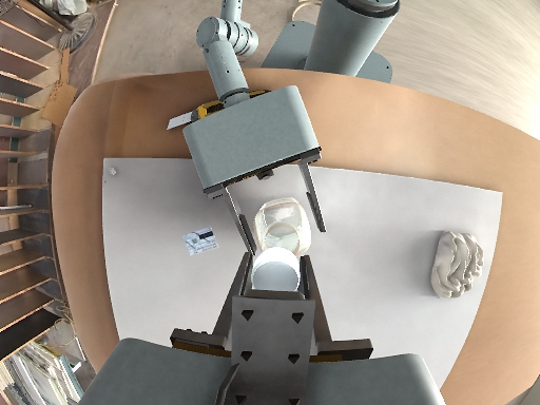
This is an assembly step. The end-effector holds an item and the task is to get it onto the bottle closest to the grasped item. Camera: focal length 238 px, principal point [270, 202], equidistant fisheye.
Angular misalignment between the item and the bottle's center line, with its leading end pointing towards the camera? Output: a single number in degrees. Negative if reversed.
10
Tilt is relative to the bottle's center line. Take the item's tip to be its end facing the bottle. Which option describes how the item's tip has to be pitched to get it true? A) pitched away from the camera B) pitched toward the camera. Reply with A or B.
A
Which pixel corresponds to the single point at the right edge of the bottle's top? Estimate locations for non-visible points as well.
[299, 244]
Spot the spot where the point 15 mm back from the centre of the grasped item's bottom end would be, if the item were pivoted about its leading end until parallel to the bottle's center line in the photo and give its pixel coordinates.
[276, 274]
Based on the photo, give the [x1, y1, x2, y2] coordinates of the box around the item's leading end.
[254, 247, 299, 285]
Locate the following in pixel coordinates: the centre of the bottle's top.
[282, 244]
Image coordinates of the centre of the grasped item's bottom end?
[276, 267]
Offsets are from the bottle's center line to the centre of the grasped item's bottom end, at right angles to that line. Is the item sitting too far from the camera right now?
Yes
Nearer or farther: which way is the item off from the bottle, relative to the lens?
Farther
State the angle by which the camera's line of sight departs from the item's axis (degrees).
30°
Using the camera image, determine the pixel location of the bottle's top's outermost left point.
[264, 244]
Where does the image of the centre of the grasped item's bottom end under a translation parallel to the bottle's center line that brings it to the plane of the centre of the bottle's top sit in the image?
[276, 257]
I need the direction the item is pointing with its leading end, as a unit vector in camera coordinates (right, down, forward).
[0.06, -0.25, 0.97]
